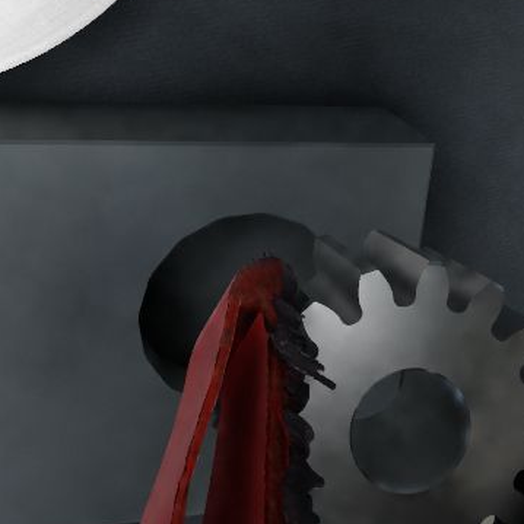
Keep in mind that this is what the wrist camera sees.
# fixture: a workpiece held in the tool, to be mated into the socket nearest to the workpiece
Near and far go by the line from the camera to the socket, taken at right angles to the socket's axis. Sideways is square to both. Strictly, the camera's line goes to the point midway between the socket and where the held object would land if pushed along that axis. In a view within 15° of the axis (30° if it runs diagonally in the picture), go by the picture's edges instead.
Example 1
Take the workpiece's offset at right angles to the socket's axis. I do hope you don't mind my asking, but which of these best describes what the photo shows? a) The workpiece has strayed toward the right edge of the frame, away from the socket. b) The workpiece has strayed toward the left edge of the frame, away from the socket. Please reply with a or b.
a
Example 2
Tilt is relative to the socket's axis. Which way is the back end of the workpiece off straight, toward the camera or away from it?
Toward the camera, by 15°.
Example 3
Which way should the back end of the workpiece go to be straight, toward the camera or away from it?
Away from the camera, by 15°.
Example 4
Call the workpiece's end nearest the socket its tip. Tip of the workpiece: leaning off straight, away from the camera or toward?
Away
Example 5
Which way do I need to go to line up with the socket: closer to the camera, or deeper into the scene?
Deeper into the scene.
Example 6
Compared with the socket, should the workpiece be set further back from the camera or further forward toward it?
Further back
